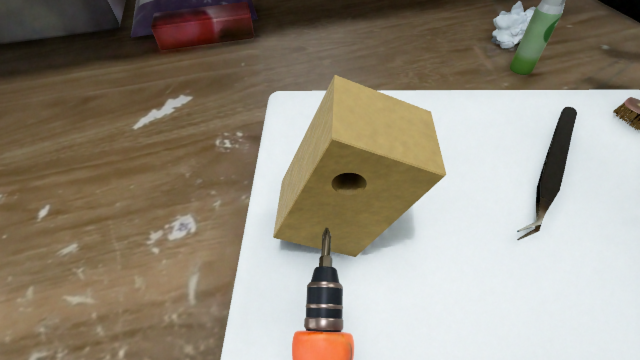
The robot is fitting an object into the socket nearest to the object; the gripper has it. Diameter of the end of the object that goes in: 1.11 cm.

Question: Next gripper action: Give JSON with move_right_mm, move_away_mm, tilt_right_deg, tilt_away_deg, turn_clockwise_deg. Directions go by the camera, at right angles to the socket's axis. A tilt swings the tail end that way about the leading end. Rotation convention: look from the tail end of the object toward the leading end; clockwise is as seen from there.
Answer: {"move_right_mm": 7.0, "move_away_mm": -6.7, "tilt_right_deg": 0, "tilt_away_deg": -17, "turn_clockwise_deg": 0}
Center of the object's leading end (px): [326, 227]
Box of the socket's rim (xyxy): [331, 172, 366, 194]
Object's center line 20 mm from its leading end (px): [324, 291]
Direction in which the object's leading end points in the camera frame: [0.04, -0.92, 0.38]
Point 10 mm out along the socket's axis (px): [349, 208]
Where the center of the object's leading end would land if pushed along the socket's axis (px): [328, 195]
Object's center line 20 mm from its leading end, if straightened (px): [324, 287]
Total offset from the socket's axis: 9.7 mm
